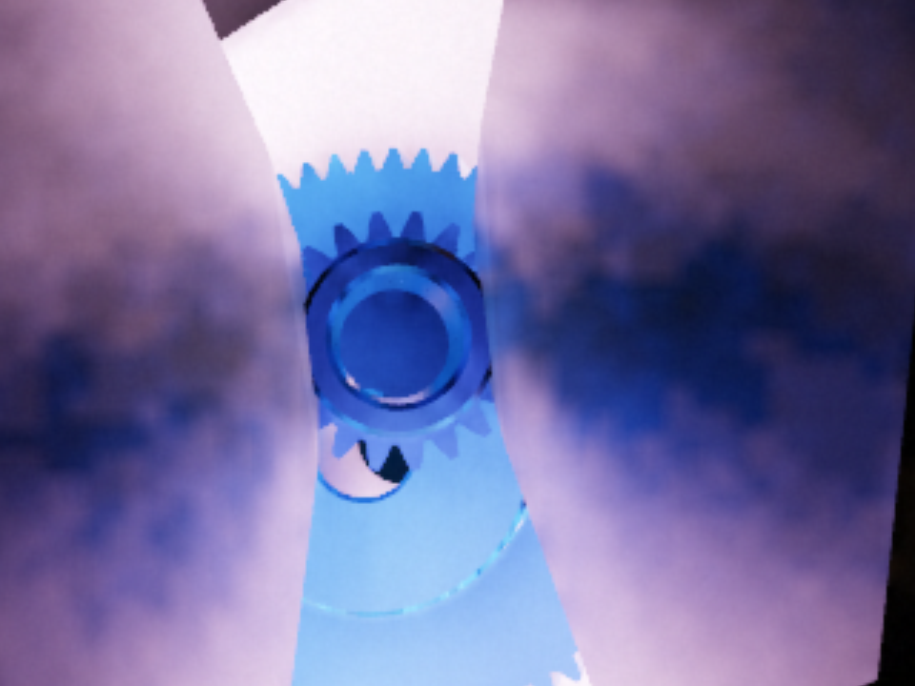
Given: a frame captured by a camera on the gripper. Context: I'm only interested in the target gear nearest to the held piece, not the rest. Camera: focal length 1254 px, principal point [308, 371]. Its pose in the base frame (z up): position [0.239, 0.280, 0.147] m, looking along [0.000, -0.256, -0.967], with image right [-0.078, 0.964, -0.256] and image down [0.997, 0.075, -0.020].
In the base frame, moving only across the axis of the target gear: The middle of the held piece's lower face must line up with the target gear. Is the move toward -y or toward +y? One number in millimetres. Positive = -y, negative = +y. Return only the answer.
+3.4
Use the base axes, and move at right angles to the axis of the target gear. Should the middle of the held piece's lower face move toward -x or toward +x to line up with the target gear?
+x
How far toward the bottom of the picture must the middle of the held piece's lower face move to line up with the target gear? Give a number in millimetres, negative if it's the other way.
+9.6
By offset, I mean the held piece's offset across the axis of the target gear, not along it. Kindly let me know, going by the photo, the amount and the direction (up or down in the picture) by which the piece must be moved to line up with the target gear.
Down, 9.6 mm
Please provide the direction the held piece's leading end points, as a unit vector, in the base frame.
[0.00, -0.20, -0.98]
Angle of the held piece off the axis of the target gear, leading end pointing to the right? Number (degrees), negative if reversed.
-12
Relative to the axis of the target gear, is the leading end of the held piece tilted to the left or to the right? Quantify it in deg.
12° left
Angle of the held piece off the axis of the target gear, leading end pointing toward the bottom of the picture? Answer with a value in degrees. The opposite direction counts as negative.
-1
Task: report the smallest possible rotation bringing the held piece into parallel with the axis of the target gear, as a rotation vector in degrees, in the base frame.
[12, 0, 0]
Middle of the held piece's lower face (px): [393, 344]
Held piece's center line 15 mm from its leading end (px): [396, 339]
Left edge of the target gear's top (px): [199, 444]
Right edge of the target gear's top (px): [536, 447]
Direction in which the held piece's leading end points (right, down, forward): [0.05, 0.00, 1.00]
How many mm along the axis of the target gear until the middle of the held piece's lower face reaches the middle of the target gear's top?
Can't tell exactly when looking along the axis: probably 0 to 12 mm. A side view would help.
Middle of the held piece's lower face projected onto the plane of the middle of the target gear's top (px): [404, 346]
